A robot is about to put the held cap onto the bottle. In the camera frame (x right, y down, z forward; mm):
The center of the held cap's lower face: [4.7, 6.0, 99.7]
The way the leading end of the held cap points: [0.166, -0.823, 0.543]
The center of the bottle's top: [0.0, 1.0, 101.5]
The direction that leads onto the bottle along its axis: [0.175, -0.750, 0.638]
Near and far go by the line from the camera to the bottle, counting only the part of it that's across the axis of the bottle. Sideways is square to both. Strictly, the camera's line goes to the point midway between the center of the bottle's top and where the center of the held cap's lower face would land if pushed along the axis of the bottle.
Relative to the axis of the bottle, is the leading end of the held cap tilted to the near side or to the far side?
Near side

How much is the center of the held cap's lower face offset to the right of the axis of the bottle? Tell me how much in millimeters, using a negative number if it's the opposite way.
5.6

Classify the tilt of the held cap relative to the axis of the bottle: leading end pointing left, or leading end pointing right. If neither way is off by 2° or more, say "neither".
neither

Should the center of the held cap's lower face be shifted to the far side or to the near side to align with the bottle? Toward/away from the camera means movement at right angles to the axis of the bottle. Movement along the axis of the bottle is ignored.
Near side
